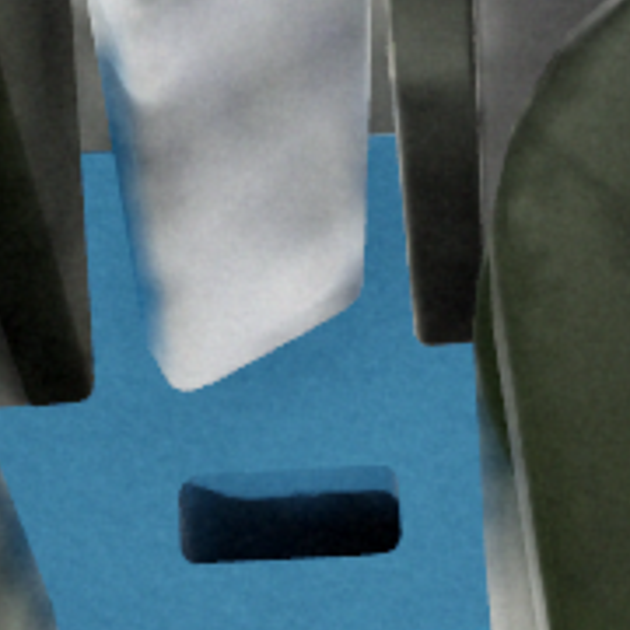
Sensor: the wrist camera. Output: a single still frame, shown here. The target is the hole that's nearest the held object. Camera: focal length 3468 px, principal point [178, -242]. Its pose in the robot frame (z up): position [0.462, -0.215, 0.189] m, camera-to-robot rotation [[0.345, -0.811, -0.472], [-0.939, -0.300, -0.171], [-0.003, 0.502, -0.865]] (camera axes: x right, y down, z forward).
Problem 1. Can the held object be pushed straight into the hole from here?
No. Twist the held object 27° clockwise, as seen from its rear end. Then slide it straight in.
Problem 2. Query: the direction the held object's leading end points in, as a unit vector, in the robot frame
[-0.81, -0.37, -0.46]
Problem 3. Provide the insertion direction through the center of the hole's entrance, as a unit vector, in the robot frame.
[-0.80, -0.38, -0.47]
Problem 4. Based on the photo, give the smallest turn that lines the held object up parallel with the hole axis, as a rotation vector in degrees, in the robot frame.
[0, -1, 1]
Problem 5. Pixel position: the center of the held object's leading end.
[254, 318]
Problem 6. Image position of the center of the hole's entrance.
[289, 514]
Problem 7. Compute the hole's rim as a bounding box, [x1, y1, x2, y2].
[178, 464, 402, 565]
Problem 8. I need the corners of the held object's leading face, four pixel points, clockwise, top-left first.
[138, 335], [328, 233], [370, 300], [178, 404]
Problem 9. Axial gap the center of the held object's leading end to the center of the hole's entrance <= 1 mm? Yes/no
no
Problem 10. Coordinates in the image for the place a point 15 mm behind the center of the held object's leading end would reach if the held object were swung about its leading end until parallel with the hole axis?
[232, 182]
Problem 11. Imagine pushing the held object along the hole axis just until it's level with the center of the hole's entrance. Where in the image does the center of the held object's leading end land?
[288, 521]
